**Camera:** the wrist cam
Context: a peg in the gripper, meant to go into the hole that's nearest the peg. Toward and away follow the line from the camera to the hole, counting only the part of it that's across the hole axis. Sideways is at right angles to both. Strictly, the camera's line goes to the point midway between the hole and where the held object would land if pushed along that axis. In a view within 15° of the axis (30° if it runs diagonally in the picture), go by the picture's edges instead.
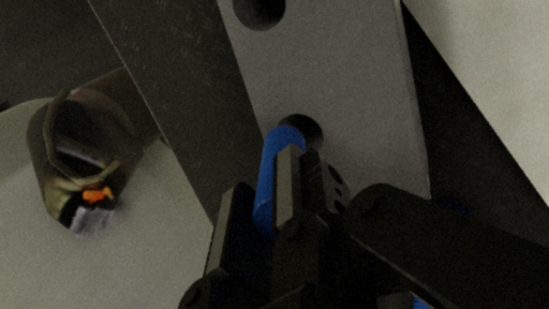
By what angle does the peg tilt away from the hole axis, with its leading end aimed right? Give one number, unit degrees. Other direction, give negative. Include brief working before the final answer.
Leading end at (284, 142)
10 mm back along its center line: (283, 155)
If it were straight, that would be at (277, 154)
The difference has a component of 5.6 px right
At about 2.67 px/mm, that's 5.6 / 2.67 = 2.1 mm
Its tail end leans asin(2.1 / 10) = 12° that way, so its leading end points left
Final answer: -12
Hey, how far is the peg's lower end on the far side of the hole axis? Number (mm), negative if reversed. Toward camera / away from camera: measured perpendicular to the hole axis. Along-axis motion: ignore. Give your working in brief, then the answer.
Leading end at (284, 142), hole at (299, 136)
Gap along the axis ≈ 10.3 mm
Pushed straight in, it lands at (290, 132)
Its miss has a component of 0.4 px closer to the camera
Scale that way ≈ 2.13 px/mm
Offset = 0.4 / 2.13 = 0.2 mm
Final answer: -0.2
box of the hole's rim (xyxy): [275, 114, 323, 158]
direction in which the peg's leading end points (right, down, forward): [0.05, -0.48, 0.87]
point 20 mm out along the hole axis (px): (287, 159)
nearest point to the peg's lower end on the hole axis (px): (293, 147)
